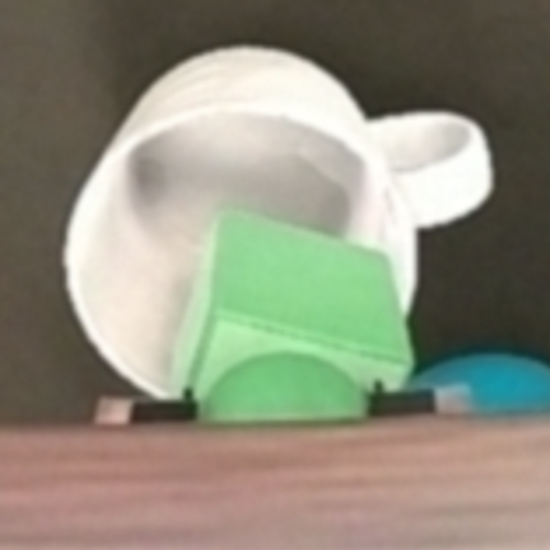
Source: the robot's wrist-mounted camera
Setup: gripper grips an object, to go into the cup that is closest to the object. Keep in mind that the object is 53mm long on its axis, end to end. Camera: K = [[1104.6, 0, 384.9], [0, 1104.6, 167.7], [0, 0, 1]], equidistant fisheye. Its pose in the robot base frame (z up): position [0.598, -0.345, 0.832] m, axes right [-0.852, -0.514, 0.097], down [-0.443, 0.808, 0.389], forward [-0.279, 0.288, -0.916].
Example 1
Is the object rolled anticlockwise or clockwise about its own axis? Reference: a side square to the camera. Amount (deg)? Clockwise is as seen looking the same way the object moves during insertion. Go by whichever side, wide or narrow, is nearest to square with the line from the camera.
Clockwise, 19 degrees
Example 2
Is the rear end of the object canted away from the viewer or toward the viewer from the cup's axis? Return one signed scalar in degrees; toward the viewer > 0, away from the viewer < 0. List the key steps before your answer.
Leading end at (280, 303)
30 mm back along its center line: (283, 401)
If it were straight, that would be at (283, 400)
The difference has a component of 1.2 px away from the viewer
At about 5.28 px/mm, that's 1.2 / 5.28 = 0.2 mm
Its rear end leans asin(0.2 / 30) = 0° that way
Final answer: 0
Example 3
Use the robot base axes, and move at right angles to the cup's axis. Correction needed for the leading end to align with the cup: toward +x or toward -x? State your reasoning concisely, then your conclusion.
Move to the right ≈ -6.7 mm, along [-0.88, -0.47, 0.00]
Move away from the viewer ≈ -6.0 mm, along [-0.47, 0.88, 0.00]
x: -6.7 × -0.88 + -6.0 × -0.47 = 8.7 mm
Final answer: +x
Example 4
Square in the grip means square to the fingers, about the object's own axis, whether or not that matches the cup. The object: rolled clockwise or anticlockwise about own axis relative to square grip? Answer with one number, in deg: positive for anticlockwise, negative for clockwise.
-20
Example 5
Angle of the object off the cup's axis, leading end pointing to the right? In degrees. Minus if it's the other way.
0
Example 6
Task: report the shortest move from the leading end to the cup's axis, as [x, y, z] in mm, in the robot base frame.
[8.7, -2.2, 0.0]
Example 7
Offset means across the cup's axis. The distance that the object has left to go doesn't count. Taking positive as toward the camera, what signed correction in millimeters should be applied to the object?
+6.0 mm
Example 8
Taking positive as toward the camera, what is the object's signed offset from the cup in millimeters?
-6.0 mm
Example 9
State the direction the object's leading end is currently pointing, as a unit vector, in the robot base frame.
[0.01, -0.01, -1.00]
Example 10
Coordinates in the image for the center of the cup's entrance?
(243, 271)
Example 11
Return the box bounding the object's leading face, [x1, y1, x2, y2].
[172, 203, 393, 394]
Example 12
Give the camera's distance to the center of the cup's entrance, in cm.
19.5 cm
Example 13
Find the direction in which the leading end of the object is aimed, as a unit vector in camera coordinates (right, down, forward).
[-0.10, -0.40, 0.91]
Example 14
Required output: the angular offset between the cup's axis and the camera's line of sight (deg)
28 degrees
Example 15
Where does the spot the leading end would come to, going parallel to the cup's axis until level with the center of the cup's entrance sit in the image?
(280, 301)
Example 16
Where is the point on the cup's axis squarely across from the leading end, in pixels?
(243, 273)
